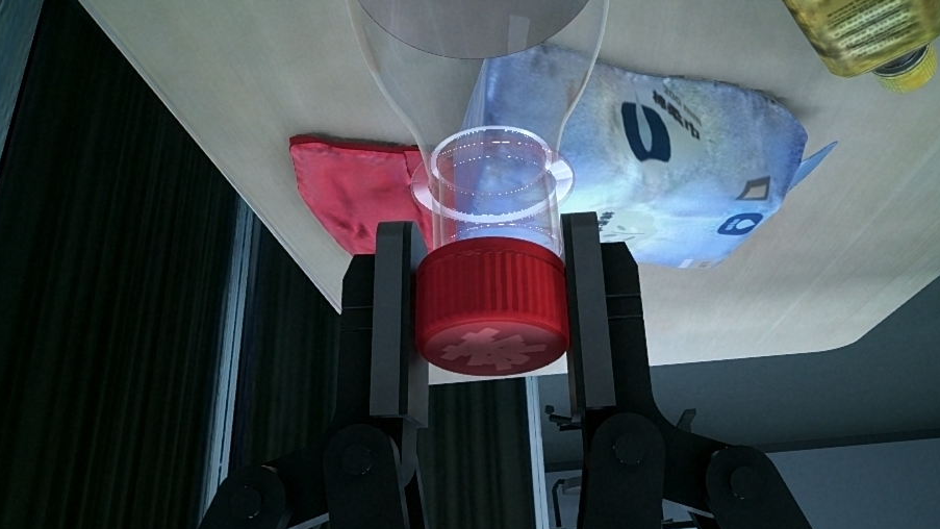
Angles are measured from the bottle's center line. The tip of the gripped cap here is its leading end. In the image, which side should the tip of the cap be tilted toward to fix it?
Left
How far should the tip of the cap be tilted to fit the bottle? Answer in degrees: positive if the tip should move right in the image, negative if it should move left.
-2°
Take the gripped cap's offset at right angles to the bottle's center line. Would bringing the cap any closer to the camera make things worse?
No
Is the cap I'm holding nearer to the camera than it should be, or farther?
It's farther than it should be.
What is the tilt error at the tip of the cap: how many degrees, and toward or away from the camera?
5° away from the camera
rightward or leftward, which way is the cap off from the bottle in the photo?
leftward
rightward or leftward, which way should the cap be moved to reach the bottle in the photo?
rightward
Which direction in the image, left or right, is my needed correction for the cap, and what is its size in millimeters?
Right, 2 mm
